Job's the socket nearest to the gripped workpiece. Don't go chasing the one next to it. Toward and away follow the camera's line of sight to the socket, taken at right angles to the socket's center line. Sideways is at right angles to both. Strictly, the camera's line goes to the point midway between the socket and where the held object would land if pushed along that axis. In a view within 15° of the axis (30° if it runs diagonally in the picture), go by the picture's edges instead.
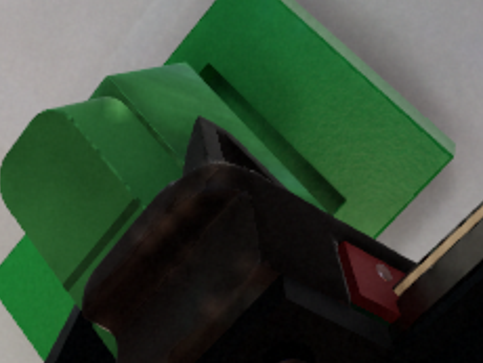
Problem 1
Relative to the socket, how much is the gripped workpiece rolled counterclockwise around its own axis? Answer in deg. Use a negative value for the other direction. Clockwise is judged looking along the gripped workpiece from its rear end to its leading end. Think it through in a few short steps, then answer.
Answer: Across its leading end, its midline runs from (156, 97) to (301, 259)
Matched to the socket, that would run from (155, 98) to (302, 258)
So it's rolled about 1° clockwise
So: -1
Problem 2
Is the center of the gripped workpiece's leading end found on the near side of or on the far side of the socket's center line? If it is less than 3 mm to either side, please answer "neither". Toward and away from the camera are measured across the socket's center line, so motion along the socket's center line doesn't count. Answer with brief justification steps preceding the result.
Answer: Leading end at (224, 173), socket at (243, 162)
Gap along the axis ≈ 25.7 mm
Pushed straight in, it lands at (253, 157)
Its miss has a component of 11.3 px to the near side
Scale that way ≈ 2.83 px/mm
Offset = 11.3 / 2.83 = 4.0 mm
So: near side
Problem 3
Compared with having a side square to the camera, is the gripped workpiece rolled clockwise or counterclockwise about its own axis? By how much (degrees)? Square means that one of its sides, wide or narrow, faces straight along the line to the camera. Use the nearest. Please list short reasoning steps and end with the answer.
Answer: Across its leading end, its midline runs from (156, 97) to (301, 259)
Square to the camera, that would run from (175, 79) to (278, 276)
So it's rolled about 16° counterclockwise
So: 16° counterclockwise
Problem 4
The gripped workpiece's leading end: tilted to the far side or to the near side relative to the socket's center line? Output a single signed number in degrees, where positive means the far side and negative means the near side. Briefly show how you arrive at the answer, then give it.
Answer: If it were straight, the gripped workpiece would be seen about 25° from end-on
It's seen about 30° from end-on
Its rear end leans 30 - 25 = 5° to the far side, so its leading end points to the near side
So: -5
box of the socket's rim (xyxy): [152, 62, 347, 270]
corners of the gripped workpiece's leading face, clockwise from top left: (185, 60), (337, 222), (266, 295), (128, 132)
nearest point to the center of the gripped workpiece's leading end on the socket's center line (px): (213, 179)
